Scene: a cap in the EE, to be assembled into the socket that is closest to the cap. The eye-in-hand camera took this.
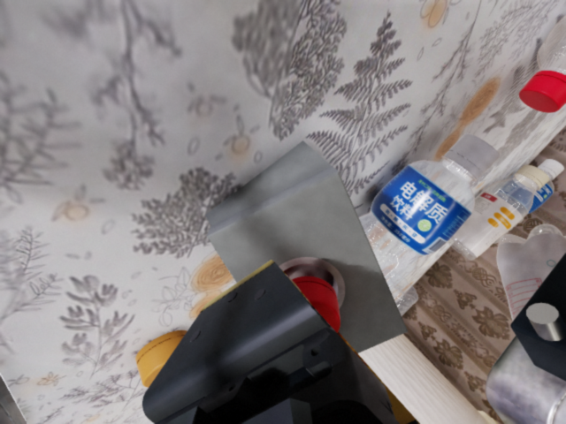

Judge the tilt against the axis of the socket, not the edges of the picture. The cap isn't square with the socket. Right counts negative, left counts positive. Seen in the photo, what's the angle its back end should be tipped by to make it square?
-8°
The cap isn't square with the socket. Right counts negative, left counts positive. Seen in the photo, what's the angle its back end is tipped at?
8°
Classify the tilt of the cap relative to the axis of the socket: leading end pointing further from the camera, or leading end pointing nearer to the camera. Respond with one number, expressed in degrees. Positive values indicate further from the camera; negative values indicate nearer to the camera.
-6
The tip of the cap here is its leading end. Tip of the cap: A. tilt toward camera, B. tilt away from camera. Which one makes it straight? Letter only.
B
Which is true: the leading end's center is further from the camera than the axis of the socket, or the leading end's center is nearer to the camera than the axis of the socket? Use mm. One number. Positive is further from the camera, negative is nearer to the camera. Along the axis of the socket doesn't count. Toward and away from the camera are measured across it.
1
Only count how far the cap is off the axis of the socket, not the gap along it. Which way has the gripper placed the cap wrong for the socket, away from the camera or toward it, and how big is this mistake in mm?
Away from the camera, 1 mm.
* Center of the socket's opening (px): (304, 294)
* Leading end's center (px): (307, 299)
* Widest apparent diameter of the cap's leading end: 59 px
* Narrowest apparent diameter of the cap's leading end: 44 px
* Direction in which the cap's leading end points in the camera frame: [0.05, -0.44, 0.90]
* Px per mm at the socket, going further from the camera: 1.7
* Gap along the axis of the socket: 3 mm
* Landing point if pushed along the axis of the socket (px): (306, 295)
